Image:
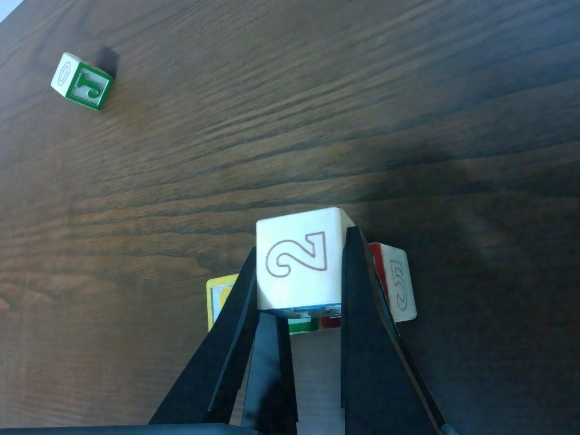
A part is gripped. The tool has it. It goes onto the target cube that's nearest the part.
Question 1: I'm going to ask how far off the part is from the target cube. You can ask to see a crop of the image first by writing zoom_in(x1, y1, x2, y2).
zoom_in(270, 190, 450, 370)
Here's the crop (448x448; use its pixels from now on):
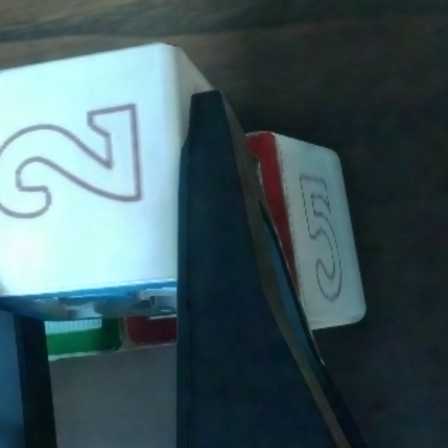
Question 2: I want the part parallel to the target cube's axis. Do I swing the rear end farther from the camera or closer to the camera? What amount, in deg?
Farther, 10.2 degrees
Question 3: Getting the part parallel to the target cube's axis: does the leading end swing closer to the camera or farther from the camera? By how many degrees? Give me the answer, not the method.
Closer, 10.2 degrees
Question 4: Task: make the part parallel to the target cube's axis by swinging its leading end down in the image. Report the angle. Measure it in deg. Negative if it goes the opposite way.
-8.9
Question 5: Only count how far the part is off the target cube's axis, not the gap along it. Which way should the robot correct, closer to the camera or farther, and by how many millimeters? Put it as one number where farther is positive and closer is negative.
-5.2 mm
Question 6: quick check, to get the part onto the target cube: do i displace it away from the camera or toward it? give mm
toward the camera, 5.2 mm
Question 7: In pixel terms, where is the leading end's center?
(139, 214)
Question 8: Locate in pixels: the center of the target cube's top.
(199, 240)
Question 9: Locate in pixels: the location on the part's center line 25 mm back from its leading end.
(80, 177)
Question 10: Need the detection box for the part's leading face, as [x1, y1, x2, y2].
[45, 105, 247, 323]
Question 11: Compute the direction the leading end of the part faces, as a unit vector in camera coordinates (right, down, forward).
[0.38, 0.31, 0.87]
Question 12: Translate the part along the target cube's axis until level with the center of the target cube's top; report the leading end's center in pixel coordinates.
(169, 216)
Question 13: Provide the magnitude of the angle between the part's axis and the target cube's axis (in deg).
13.5 degrees
